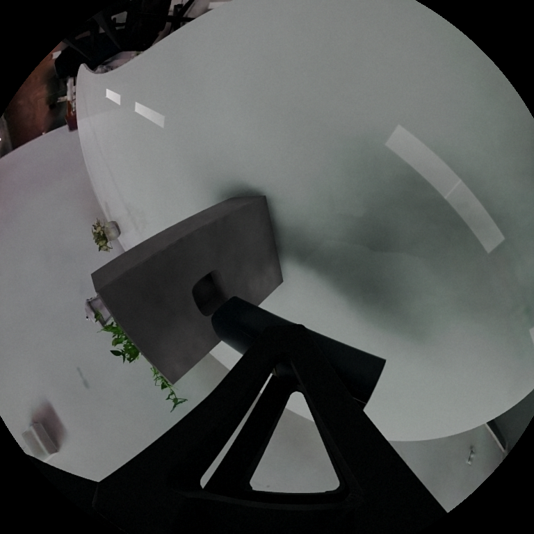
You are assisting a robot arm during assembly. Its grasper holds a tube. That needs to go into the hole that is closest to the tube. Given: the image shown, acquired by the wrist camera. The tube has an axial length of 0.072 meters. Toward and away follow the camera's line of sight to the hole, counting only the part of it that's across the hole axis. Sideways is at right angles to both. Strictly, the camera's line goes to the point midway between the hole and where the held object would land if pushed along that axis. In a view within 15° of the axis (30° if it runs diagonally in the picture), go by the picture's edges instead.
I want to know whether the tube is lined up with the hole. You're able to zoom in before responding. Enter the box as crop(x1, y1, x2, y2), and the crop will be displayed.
crop(170, 160, 450, 440)
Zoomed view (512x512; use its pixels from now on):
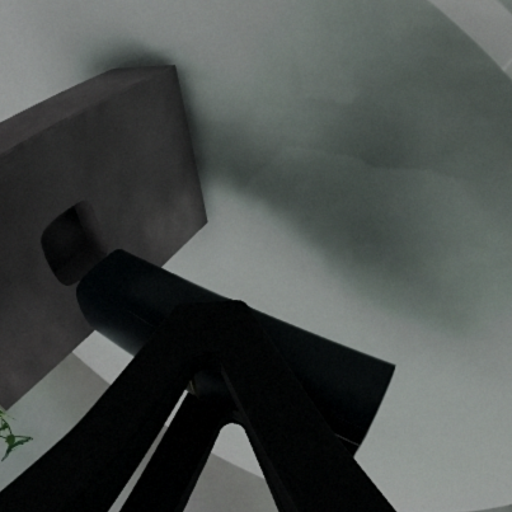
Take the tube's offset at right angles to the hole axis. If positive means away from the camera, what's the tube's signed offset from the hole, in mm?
+6.5 mm
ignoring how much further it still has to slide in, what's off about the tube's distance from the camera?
it's too far
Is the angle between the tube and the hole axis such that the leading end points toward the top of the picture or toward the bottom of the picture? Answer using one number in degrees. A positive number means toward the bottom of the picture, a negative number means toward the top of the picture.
-2
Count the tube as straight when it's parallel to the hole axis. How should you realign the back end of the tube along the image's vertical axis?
Tilt it up
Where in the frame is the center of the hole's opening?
(75, 245)
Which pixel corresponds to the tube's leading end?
(107, 292)
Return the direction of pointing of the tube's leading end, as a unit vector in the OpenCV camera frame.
[-0.76, -0.23, 0.61]
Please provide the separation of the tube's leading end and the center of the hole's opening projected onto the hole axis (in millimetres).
13.1 mm
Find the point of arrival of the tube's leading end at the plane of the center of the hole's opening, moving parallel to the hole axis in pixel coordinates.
(78, 276)
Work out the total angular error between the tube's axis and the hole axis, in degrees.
3°
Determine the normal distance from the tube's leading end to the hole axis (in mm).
10.0 mm
